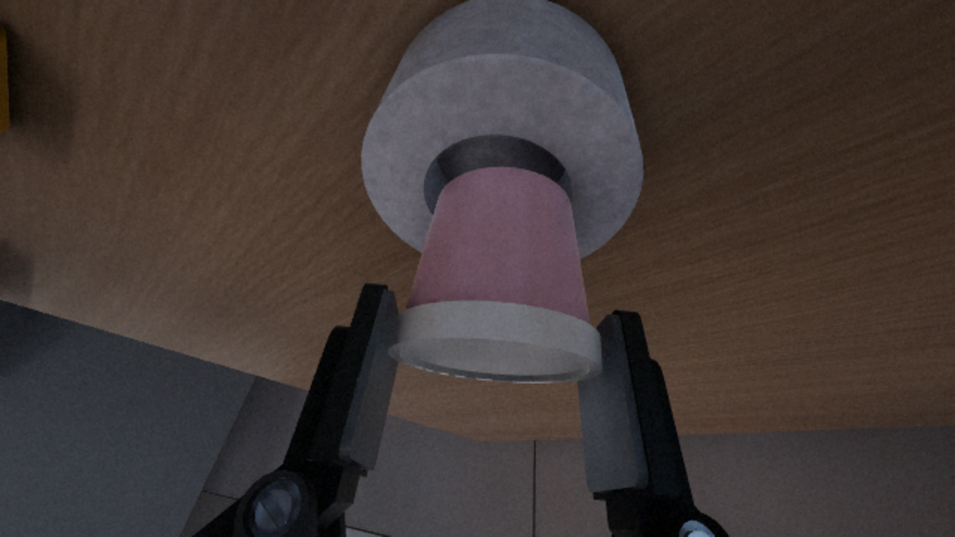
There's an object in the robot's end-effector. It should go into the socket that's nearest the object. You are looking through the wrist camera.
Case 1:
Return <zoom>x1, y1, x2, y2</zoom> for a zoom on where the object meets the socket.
<zoom>290, 0, 700, 410</zoom>
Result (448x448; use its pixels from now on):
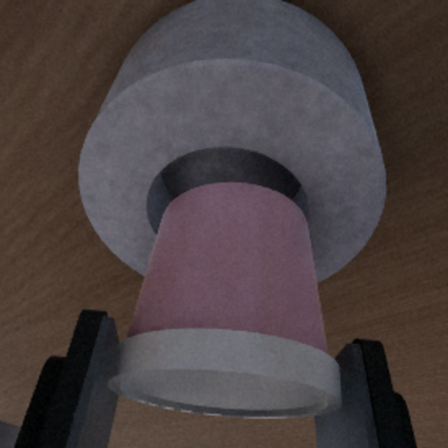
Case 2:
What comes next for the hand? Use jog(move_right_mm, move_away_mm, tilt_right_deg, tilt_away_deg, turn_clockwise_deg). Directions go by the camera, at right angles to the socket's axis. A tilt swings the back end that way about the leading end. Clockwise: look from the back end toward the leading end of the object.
jog(-2.7, -0.9, -1, -9, 0)
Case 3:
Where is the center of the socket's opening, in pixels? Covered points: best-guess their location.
x=225, y=219
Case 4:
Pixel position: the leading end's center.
x=233, y=233
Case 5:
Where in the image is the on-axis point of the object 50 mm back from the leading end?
x=221, y=399
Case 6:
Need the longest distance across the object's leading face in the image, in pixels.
147 px
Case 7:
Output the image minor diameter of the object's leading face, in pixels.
87 px
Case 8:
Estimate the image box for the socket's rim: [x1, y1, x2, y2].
[146, 147, 309, 269]
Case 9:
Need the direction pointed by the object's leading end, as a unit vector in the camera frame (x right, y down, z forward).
[0.09, -0.90, 0.44]
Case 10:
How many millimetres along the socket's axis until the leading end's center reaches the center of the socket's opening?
4.8 mm
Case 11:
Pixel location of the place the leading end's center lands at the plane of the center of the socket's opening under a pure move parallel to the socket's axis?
x=234, y=221
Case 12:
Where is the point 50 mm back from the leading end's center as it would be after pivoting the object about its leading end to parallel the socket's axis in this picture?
x=219, y=390
